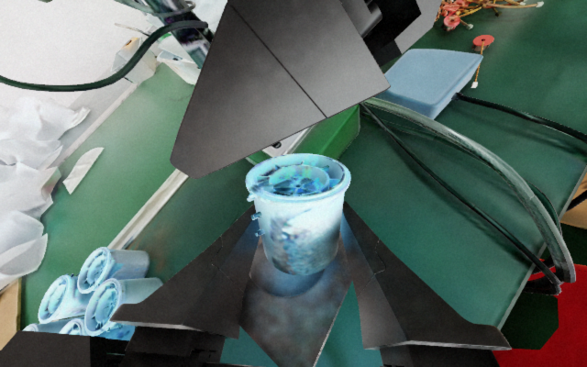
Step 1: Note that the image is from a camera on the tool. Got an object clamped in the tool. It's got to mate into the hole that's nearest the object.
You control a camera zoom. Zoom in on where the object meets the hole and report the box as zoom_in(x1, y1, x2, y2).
zoom_in(210, 150, 420, 360)
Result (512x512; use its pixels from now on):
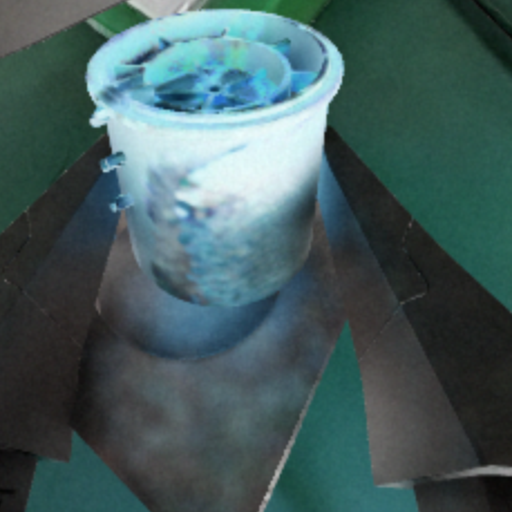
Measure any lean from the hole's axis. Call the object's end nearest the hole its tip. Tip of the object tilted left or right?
Right
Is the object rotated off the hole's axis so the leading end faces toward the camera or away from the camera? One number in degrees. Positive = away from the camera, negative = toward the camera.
-11
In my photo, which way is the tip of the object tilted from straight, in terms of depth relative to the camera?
Toward the camera
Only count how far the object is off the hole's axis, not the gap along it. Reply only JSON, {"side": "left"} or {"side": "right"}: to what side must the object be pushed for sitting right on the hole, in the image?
{"side": "left"}
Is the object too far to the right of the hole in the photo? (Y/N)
Y
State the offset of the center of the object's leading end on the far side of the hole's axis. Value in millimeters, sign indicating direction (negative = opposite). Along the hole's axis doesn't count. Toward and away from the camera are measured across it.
+4
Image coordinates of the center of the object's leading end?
[220, 223]
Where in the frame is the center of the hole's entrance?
[186, 248]
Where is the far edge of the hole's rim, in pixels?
[186, 168]
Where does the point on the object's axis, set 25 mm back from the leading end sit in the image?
[217, 155]
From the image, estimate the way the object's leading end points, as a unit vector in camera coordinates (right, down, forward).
[0.05, 0.86, 0.52]
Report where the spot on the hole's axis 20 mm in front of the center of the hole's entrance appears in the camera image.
[182, 210]
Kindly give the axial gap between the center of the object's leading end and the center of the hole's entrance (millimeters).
5 mm
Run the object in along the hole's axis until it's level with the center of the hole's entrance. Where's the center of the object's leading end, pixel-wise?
[220, 232]
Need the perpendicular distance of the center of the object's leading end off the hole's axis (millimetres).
11 mm
